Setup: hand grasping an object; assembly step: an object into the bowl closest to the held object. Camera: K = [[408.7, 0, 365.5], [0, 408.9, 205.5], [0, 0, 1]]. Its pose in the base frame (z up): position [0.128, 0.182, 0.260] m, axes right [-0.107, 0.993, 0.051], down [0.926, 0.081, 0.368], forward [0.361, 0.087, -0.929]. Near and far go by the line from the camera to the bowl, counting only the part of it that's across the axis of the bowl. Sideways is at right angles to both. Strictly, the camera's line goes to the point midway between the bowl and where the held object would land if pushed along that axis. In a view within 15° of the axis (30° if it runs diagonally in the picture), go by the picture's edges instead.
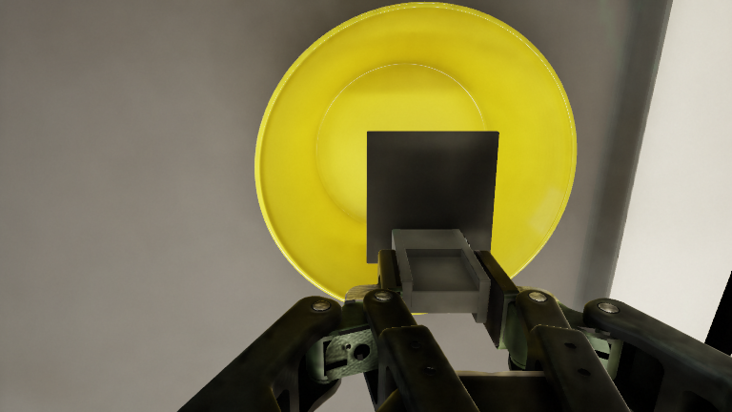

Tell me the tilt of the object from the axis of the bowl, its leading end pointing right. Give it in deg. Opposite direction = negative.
0
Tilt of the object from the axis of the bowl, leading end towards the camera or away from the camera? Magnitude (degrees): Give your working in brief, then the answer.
If it were straight, the object would be seen about 23° from end-on
It's seen about 19° from end-on
Its rear end leans 23 - 19 = 4° towards the camera, so its leading end points away from the camera
Answer: 4 degrees away
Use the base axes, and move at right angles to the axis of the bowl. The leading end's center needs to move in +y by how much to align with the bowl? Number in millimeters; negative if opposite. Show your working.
Move right ≈ -1.2 mm, along [-0.59, 0.81, 0.00]
Move away from the camera ≈ 4.4 mm, along [0.81, 0.59, 0.00]
y: -1.2 × 0.81 + 4.4 × 0.59 = 1.6 mm
Answer: +1.6
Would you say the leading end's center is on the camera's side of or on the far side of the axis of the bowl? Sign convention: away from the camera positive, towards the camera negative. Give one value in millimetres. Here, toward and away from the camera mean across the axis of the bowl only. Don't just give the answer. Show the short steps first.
Leading end at [428, 196], bowl at [417, 181]
Gap along the axis ≈ 36.6 mm
Pushed straight in, it lands at [415, 173]
Its miss has a component of 7.6 px towards the camera
Scale that way ≈ 1.71 px/mm
Offset = 7.6 / 1.71 = 4.4 mm
Answer: -4.4
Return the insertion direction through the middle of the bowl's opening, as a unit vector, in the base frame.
[0.00, 0.00, -1.00]
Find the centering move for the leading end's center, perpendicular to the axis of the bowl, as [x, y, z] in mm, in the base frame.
[4.3, 1.6, 0.0]
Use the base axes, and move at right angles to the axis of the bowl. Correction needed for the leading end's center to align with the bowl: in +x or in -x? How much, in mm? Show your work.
Move right ≈ -1.2 mm, along [-0.59, 0.81, 0.00]
Move away from the camera ≈ 4.4 mm, along [0.81, 0.59, 0.00]
x: -1.2 × -0.59 + 4.4 × 0.81 = 4.3 mm
Answer: 4.3 mm +x
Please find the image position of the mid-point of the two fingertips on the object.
[432, 270]
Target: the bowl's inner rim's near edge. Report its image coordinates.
[336, 33]
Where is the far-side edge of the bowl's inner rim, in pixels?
[480, 294]
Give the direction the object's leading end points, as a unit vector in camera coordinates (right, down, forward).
[-0.01, -0.31, 0.95]
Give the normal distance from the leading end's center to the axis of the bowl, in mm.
4.6
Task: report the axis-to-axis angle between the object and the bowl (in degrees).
4
